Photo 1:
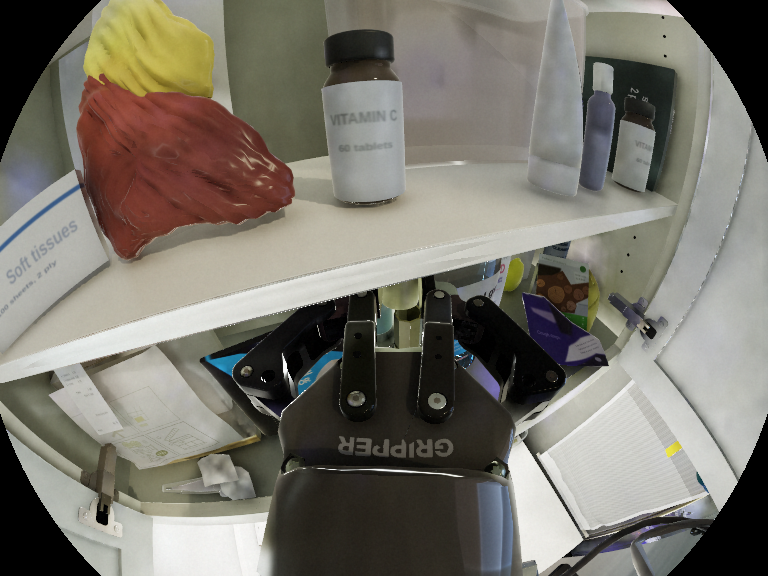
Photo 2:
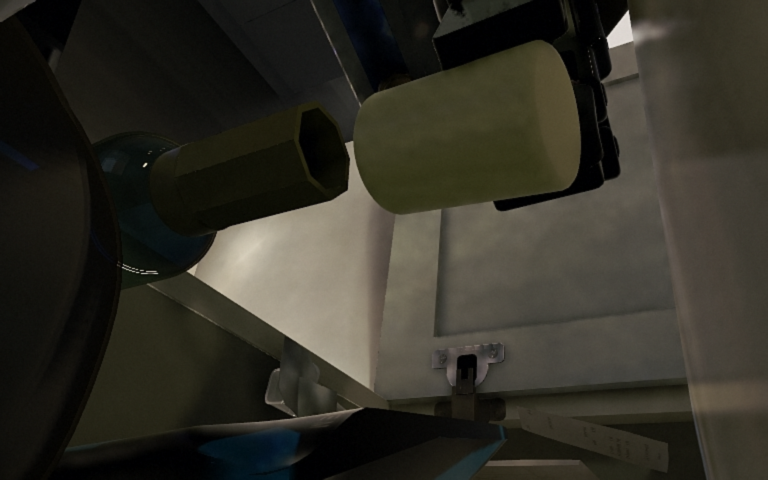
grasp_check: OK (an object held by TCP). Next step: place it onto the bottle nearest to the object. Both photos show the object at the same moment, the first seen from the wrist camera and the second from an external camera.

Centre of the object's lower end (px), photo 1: [400, 301]
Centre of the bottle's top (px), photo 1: [408, 312]
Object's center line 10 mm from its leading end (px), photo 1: [400, 288]
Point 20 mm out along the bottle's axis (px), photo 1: [408, 290]
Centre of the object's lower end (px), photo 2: [389, 155]
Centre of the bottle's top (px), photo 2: [324, 149]
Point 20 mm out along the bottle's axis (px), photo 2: [414, 122]
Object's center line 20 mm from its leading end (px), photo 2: [480, 135]
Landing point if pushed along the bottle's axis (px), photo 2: [339, 169]
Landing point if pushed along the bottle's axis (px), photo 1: [400, 314]

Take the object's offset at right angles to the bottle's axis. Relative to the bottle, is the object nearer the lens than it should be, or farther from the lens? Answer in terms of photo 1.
Nearer

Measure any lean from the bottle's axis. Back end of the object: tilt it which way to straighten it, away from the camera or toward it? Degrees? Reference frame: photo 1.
Toward the camera, 12°

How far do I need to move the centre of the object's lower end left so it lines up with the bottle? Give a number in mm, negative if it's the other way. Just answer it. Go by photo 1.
-5.7

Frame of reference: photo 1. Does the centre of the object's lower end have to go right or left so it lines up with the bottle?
Right

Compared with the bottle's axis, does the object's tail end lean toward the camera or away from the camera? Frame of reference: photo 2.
Toward

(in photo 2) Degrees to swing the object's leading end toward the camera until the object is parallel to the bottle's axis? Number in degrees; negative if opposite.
+11

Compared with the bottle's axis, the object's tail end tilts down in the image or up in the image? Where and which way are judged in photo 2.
Down
